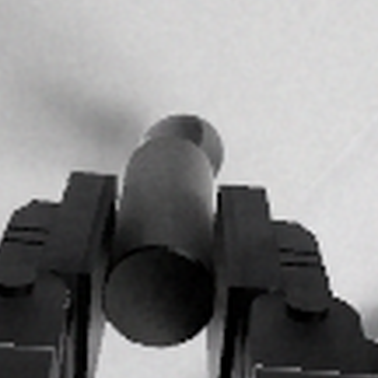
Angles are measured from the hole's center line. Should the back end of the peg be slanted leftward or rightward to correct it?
It should be slanted rightward.
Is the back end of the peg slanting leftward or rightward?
It slants leftward.
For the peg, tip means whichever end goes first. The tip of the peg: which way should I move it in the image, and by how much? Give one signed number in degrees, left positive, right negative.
16°
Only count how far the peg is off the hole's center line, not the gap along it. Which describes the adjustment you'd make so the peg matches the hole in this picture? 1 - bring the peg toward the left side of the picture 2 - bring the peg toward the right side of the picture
2
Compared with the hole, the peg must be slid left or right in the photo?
Right
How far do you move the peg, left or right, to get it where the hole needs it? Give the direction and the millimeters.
5.0 mm right
